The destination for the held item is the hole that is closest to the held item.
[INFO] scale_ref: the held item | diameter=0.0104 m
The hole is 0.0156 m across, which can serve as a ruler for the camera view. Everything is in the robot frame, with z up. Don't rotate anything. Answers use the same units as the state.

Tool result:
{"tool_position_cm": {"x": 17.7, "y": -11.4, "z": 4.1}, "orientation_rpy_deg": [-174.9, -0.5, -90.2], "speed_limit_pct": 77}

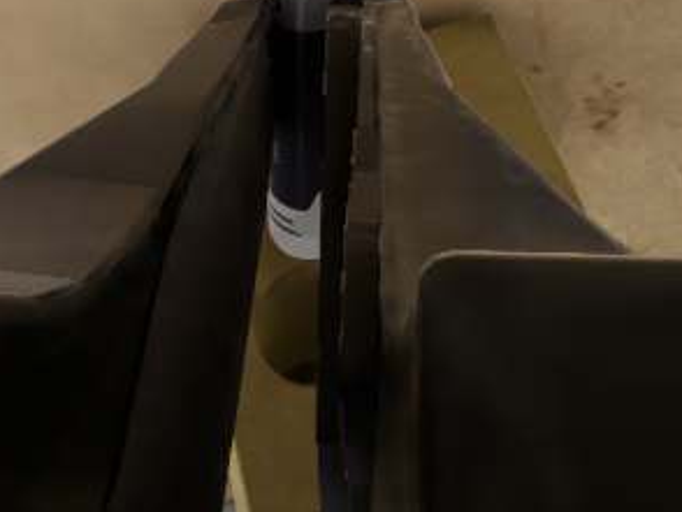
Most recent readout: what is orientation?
[-174.9, -0.5, -90.2]
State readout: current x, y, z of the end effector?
{"x": 17.7, "y": -11.4, "z": 4.1}
